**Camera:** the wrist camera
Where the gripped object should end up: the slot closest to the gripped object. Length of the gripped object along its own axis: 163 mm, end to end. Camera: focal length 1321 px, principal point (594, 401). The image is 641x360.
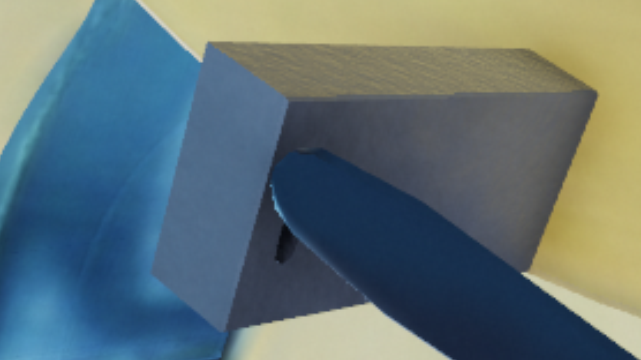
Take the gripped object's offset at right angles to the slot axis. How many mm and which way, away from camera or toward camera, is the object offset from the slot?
10.0 mm toward the camera.
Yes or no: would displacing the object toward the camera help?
No
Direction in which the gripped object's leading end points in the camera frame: [-0.74, -0.55, 0.38]
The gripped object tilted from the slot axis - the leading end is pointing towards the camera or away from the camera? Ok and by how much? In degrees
Towards, 0.4°
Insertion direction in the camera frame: [-0.74, -0.55, 0.39]
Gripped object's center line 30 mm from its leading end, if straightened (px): (468, 311)
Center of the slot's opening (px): (294, 218)
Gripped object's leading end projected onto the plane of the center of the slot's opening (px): (268, 162)
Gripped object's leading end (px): (281, 172)
